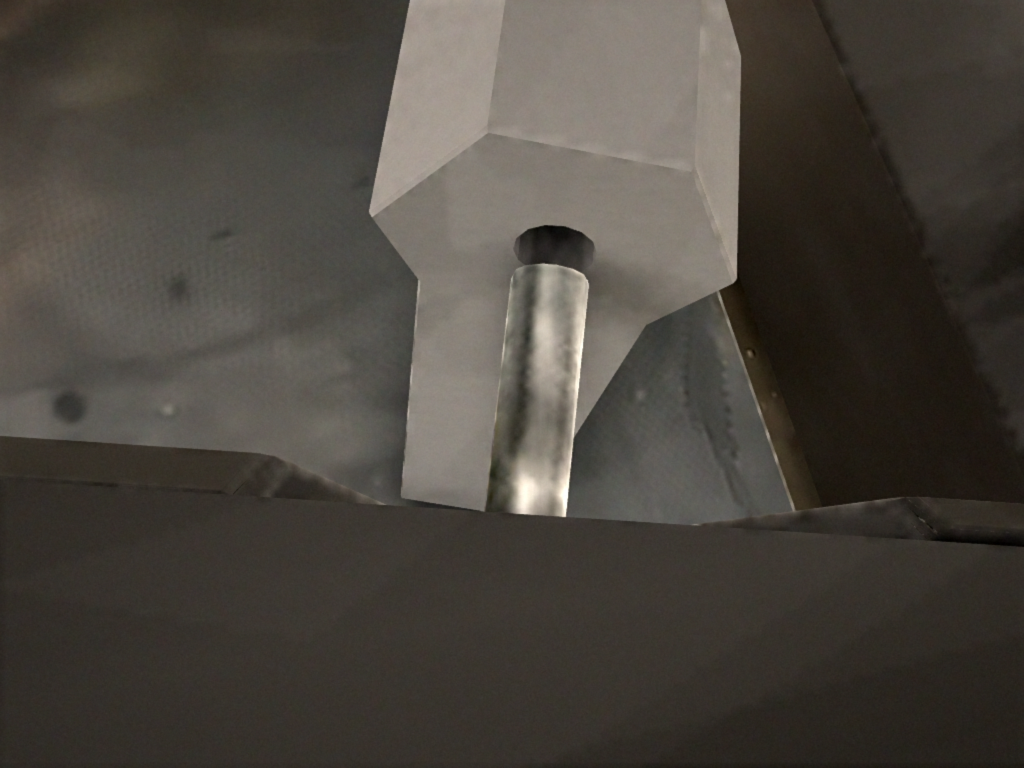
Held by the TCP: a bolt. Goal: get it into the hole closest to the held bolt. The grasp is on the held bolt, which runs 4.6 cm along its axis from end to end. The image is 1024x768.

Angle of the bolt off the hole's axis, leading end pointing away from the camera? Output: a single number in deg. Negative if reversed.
-14
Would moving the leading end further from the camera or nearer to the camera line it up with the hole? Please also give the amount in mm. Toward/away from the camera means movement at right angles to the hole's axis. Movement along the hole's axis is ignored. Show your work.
Leading end at (550, 275), hole at (555, 250)
Gap along the axis ≈ 2.5 mm
Pushed straight in, it lands at (552, 255)
Its miss has a component of 4.3 px further from the camera
Scale that way ≈ 5.5 px/mm
Offset = 4.3 / 5.5 = 0.8 mm
So: 0.8 mm nearer
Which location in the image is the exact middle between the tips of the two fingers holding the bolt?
(510, 599)
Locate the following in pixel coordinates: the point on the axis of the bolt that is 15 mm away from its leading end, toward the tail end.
(535, 417)
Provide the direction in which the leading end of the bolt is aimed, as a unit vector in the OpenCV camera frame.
[0.11, -0.96, 0.25]
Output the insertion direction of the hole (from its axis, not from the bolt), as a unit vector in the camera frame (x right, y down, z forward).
[0.10, -0.88, 0.47]
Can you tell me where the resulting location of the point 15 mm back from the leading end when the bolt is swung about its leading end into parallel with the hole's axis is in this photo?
(536, 404)
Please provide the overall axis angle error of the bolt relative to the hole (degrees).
14
